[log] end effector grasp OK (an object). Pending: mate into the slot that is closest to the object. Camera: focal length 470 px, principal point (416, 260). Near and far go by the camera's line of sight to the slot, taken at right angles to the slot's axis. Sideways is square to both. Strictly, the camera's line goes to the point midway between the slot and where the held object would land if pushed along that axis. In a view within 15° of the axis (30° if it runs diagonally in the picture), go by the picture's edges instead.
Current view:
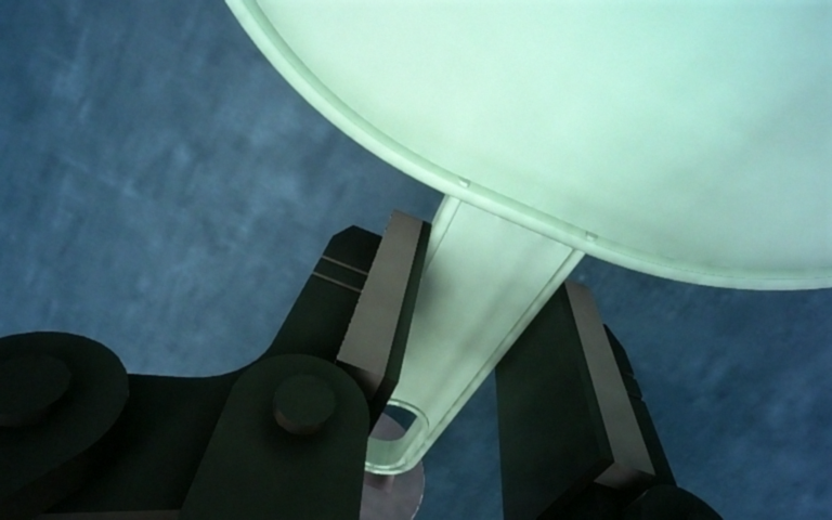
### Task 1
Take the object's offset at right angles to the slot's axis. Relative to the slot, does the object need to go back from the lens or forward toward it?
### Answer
Back from the lens, 9.5 mm.
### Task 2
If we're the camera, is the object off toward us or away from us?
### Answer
toward us
